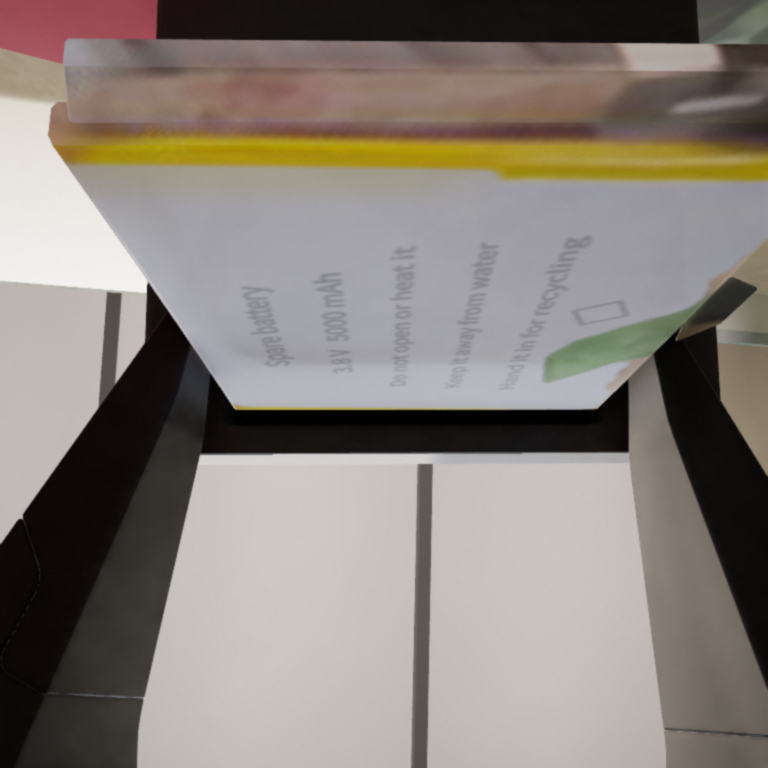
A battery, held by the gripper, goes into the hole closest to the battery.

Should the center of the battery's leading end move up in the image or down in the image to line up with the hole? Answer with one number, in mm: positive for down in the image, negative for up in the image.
0
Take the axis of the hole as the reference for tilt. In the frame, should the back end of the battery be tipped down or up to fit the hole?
down
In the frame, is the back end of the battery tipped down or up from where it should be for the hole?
up
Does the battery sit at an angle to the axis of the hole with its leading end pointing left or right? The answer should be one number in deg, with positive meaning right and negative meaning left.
0
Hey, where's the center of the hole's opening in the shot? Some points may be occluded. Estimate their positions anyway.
(412,399)
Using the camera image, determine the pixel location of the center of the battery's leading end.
(415,399)
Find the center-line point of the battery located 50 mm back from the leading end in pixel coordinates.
(430,284)
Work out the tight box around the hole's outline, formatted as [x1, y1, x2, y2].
[221, 372, 605, 425]
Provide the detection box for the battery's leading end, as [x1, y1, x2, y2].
[239, 386, 591, 412]
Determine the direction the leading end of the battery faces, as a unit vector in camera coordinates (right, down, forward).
[0.00, 0.27, 0.96]
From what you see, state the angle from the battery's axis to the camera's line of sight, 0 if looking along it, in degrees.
15°
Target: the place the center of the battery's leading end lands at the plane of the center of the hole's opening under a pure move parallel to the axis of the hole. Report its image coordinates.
(414,401)
